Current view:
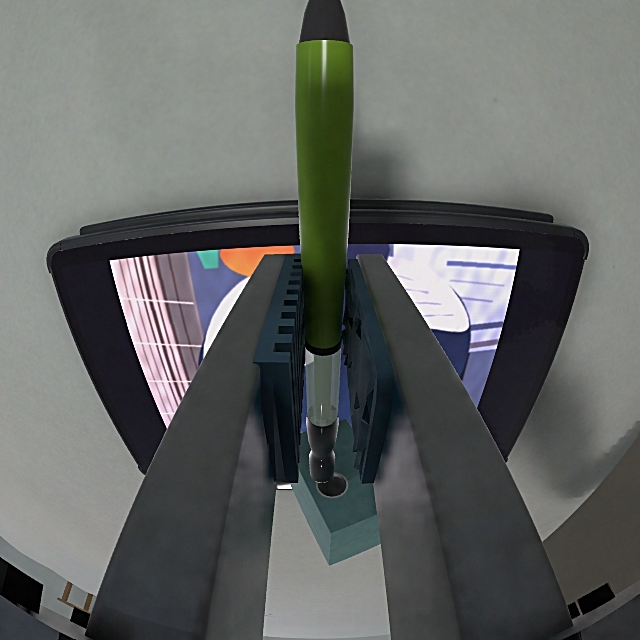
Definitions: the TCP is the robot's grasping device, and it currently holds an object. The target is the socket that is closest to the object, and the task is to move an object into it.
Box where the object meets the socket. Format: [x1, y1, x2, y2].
[260, 400, 360, 500]
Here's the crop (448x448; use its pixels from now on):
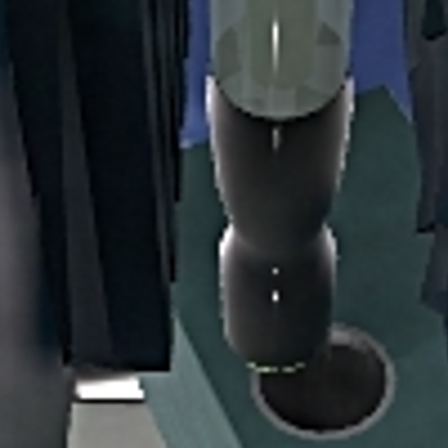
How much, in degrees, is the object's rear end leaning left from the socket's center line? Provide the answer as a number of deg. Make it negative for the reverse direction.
0
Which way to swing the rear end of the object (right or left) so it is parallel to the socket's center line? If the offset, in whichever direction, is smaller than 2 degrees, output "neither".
neither
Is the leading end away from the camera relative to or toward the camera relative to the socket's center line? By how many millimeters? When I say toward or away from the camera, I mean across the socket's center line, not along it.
Away, 0.2 mm
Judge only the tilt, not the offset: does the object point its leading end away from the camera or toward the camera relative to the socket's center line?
Away
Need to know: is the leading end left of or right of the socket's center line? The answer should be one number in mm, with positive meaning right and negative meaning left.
-4.2
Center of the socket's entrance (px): (323, 379)
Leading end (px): (277, 330)
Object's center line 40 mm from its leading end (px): (279, 66)
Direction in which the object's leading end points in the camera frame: [0.00, 0.80, 0.60]
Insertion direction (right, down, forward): [0.00, 0.88, 0.48]
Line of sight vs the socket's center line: 32 degrees
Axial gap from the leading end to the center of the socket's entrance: 8.0 mm
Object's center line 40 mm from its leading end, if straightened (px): (277, 7)
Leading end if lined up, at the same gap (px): (325, 332)
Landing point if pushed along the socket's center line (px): (277, 377)
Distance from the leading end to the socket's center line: 4.2 mm
